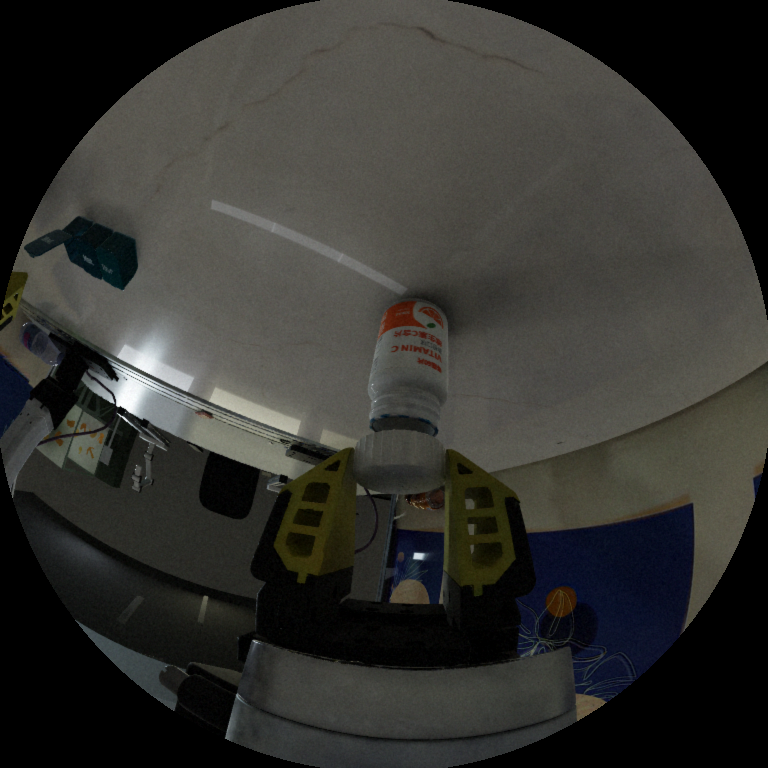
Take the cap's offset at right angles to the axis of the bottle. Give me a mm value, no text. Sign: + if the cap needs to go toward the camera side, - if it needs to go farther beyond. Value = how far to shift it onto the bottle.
-5.9
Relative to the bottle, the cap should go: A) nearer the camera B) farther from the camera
B
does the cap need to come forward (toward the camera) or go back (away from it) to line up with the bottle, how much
back, 5.9 mm
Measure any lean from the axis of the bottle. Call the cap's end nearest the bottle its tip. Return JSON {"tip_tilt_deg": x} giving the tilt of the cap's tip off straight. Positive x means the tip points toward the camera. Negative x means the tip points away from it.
{"tip_tilt_deg": -9.2}
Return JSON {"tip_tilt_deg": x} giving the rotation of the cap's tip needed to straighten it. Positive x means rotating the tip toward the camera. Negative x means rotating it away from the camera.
{"tip_tilt_deg": 9.2}
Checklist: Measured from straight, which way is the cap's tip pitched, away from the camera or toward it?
The tip is pitched 9.2° away from the camera.
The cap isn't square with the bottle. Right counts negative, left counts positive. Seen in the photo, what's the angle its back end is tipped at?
-4.5°
